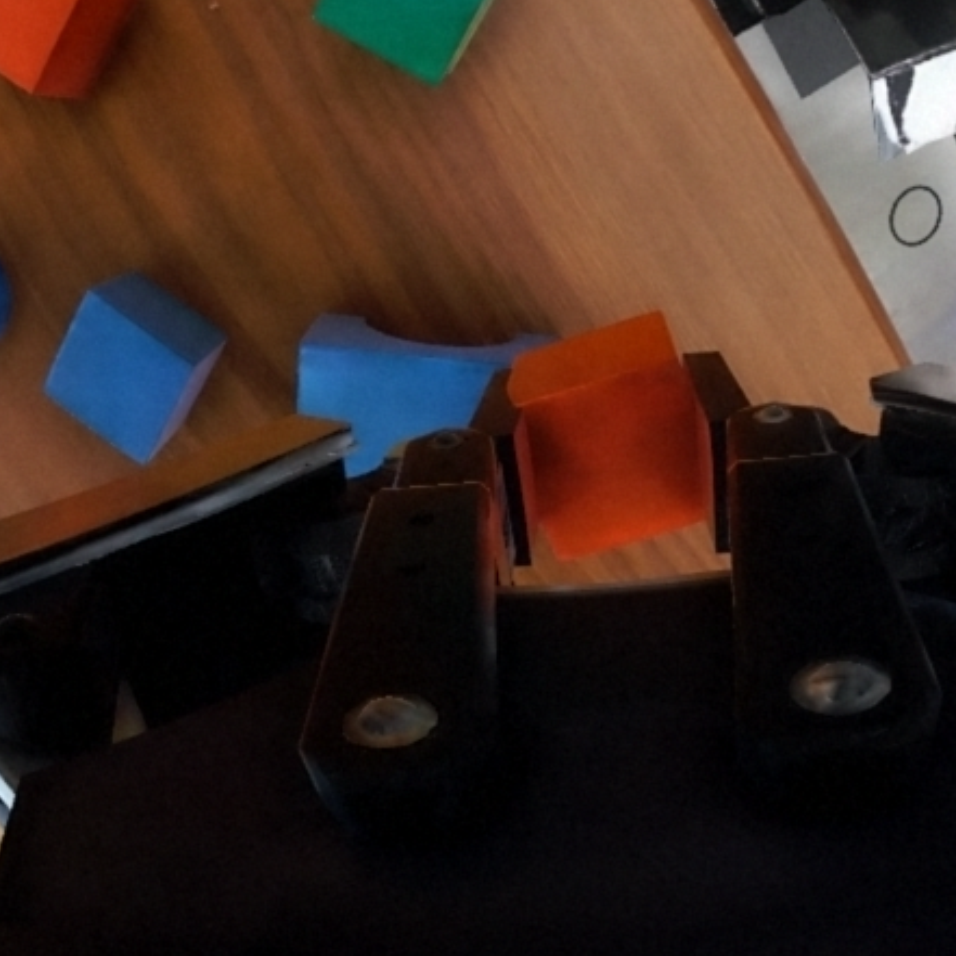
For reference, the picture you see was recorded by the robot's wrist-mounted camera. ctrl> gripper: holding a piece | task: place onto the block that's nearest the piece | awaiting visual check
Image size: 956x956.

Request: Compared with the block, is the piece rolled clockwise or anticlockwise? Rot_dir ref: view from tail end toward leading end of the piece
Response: anticlockwise
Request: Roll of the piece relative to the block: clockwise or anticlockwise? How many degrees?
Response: 25 degrees anticlockwise
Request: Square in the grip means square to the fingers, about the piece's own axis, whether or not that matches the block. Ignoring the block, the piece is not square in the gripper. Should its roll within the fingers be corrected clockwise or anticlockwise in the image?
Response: Clockwise
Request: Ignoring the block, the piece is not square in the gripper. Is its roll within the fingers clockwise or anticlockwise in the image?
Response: Anticlockwise
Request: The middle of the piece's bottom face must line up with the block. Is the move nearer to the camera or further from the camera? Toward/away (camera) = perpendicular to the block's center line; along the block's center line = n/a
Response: further
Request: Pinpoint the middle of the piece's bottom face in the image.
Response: (611, 399)
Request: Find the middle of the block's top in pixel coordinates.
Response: (437, 423)
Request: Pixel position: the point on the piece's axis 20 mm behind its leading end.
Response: (613, 439)
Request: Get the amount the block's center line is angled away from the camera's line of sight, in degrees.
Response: 21
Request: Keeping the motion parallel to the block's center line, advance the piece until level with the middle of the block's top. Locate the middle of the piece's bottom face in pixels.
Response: (595, 375)
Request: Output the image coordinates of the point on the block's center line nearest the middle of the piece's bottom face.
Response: (436, 453)
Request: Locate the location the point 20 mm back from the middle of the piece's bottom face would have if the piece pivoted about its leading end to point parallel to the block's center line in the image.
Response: (636, 436)
